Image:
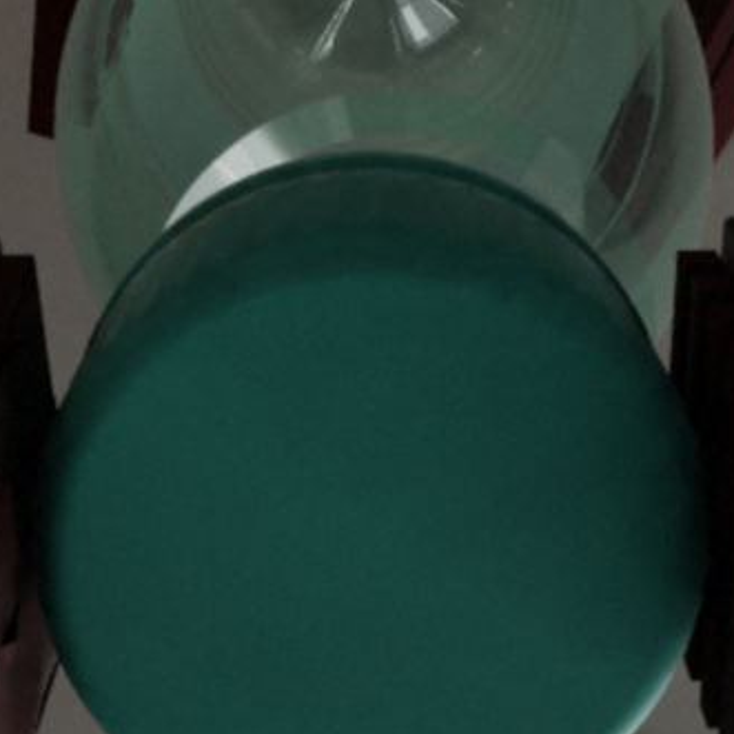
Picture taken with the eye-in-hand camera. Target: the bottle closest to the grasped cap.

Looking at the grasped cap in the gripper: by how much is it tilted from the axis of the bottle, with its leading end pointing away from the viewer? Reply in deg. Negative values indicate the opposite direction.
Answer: 5

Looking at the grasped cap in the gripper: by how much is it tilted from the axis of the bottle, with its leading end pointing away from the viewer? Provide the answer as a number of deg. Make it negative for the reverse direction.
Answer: 5

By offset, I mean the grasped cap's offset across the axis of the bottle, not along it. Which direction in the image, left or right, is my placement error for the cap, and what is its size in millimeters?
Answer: Left, 2 mm

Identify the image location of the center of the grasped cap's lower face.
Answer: (372, 441)

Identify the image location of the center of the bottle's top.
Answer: (399, 351)

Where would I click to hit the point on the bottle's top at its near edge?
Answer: (391, 91)

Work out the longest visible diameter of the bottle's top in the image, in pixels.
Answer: 518 px

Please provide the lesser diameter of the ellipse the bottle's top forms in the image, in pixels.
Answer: 476 px

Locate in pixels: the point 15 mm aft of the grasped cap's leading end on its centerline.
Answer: (375, 553)

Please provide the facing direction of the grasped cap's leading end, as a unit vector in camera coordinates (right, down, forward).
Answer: [-0.06, -0.34, 0.94]

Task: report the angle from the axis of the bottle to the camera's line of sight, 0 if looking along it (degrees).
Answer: 23°

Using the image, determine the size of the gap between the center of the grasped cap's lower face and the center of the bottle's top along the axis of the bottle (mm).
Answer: 12 mm

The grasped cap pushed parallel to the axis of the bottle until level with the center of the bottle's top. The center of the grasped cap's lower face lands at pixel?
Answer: (371, 356)
